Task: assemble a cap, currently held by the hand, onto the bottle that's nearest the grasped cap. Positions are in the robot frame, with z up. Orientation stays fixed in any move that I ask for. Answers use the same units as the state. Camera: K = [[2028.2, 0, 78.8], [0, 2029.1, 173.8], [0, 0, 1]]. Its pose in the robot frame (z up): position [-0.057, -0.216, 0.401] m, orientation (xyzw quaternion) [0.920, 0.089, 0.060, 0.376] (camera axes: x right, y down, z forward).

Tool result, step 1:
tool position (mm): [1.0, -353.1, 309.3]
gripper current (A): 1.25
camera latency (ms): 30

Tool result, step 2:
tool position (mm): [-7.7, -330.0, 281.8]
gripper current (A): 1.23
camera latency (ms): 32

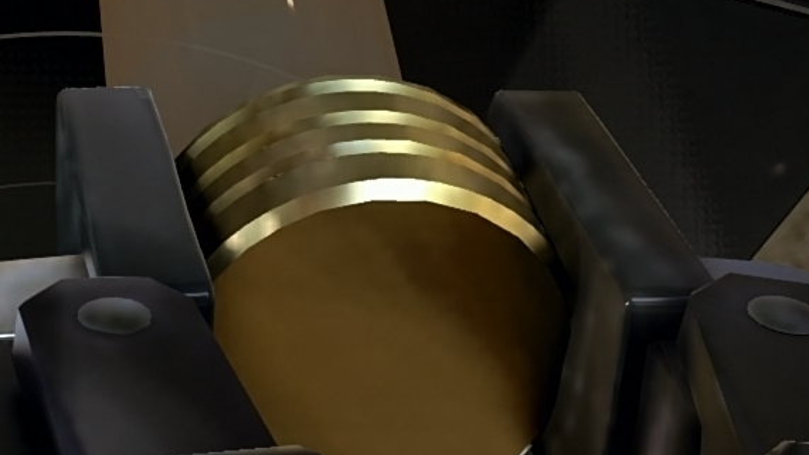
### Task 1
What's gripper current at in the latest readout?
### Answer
1.23 A
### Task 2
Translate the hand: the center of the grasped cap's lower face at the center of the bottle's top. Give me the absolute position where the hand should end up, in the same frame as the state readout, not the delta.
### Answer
[-12.5, -329.9, 272.7]
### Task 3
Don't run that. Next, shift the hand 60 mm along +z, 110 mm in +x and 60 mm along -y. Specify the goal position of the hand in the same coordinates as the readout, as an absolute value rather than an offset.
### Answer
[102.3, -390.0, 341.8]
